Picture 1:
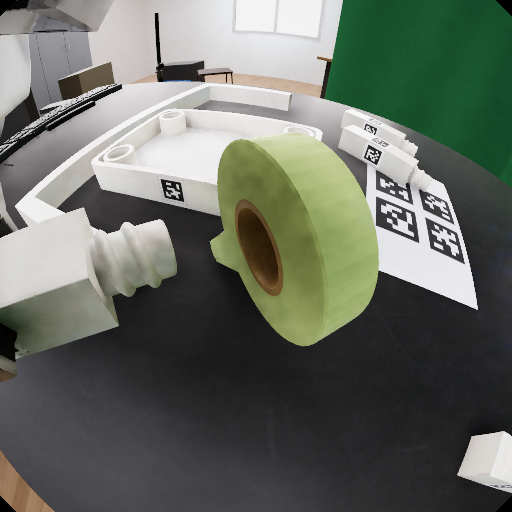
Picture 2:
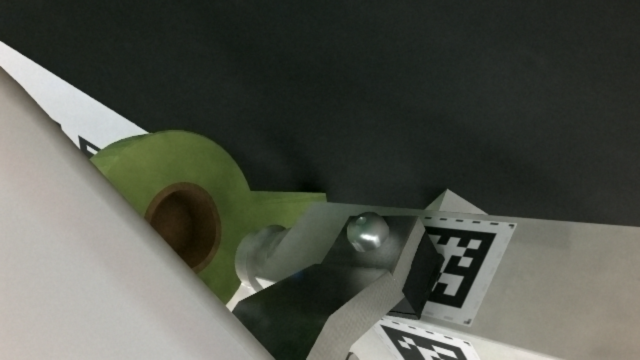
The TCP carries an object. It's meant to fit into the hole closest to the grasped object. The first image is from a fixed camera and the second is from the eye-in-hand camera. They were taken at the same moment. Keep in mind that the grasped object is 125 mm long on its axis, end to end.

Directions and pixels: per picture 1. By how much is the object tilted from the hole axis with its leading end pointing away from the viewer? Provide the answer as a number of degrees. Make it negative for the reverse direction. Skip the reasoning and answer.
8
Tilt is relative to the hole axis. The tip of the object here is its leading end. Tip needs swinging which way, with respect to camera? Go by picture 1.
Toward the camera.
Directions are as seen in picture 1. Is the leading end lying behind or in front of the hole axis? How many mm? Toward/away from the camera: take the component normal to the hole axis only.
Behind, 9 mm
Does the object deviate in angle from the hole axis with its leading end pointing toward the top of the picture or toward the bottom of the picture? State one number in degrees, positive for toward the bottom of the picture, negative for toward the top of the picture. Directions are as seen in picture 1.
3
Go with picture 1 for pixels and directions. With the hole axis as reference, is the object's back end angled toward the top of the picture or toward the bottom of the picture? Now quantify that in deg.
Up, 3 degrees
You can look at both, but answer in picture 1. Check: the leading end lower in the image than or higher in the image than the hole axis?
Higher
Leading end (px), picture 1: (168, 246)
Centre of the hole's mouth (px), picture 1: (255, 248)
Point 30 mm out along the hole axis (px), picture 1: (170, 280)
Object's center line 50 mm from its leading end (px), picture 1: (39, 288)
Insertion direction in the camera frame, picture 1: [0.88, -0.34, 0.32]
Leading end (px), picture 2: (257, 258)
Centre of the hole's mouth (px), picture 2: (185, 229)
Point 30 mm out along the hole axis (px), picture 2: (242, 231)
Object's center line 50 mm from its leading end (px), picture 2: (371, 283)
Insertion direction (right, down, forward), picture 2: [-0.79, 0.04, 0.61]
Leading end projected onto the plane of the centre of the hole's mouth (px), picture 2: (207, 254)
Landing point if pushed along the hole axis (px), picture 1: (238, 223)
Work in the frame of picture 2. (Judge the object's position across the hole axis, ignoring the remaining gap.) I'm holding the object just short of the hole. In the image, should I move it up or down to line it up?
up
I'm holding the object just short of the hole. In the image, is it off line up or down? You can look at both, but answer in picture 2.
down
